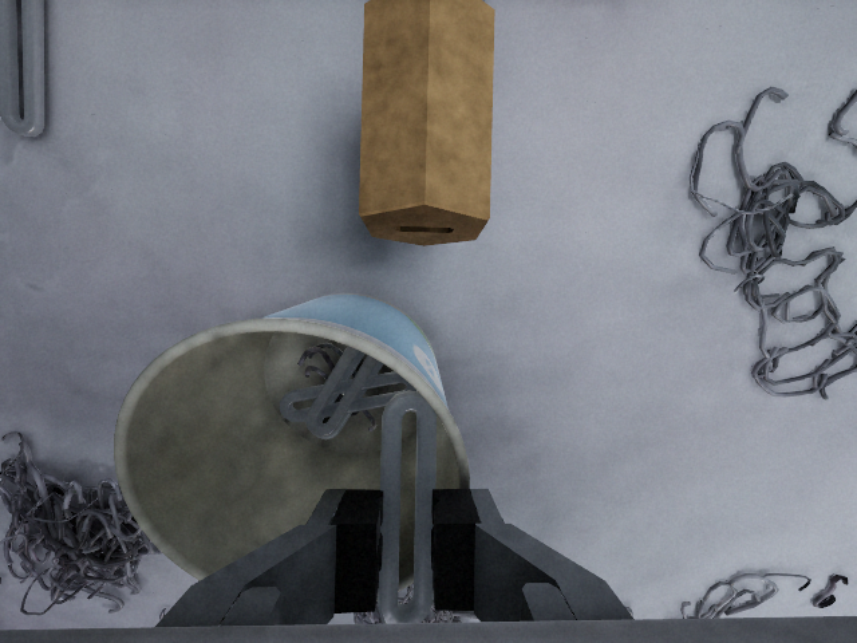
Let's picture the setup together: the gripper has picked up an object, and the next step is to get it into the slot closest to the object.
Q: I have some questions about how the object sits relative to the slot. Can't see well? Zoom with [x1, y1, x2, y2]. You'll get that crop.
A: [190, 170, 640, 620]
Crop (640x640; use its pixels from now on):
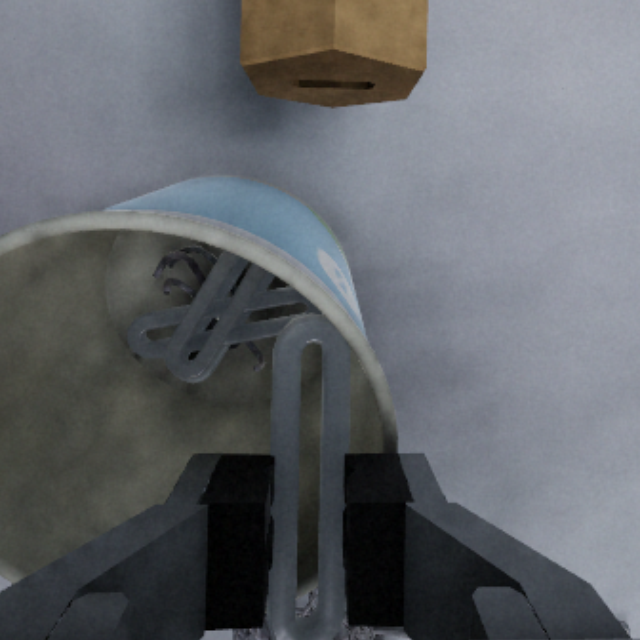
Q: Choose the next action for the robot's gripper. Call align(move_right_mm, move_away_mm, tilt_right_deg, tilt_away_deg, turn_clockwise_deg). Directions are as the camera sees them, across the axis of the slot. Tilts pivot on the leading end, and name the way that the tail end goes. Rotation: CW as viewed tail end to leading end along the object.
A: align(2.6, -0.7, 0, 1, -13)
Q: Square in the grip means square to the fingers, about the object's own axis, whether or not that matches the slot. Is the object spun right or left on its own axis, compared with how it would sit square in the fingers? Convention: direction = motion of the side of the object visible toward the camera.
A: Right
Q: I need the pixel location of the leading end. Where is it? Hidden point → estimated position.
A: (312, 314)
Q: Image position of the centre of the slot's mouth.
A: (333, 84)
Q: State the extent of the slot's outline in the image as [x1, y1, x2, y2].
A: [291, 79, 374, 89]
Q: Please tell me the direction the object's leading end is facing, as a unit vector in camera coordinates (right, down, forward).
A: [0.02, -1.00, 0.02]
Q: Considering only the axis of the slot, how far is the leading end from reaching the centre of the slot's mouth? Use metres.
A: 0.0417 m
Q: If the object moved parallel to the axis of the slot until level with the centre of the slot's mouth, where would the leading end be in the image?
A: (318, 85)
